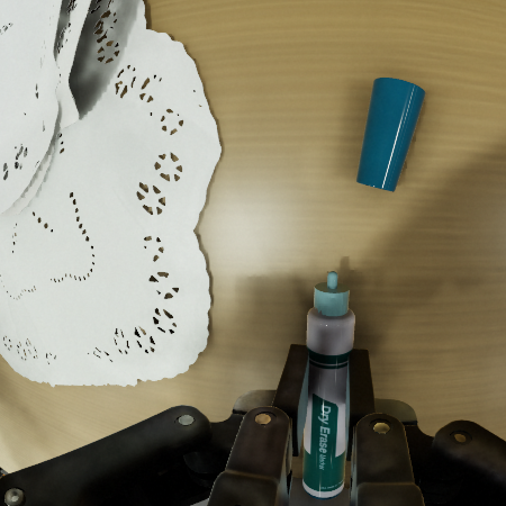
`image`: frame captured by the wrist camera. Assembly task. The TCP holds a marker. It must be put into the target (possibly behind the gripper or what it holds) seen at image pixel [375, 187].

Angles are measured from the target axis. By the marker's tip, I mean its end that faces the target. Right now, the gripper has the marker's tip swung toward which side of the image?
Left
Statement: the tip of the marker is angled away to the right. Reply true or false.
false
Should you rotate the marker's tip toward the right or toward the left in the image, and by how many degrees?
Toward the right, 11°
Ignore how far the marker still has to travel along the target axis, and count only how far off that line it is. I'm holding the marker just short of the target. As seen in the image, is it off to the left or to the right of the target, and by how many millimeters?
To the left, 6.5 mm
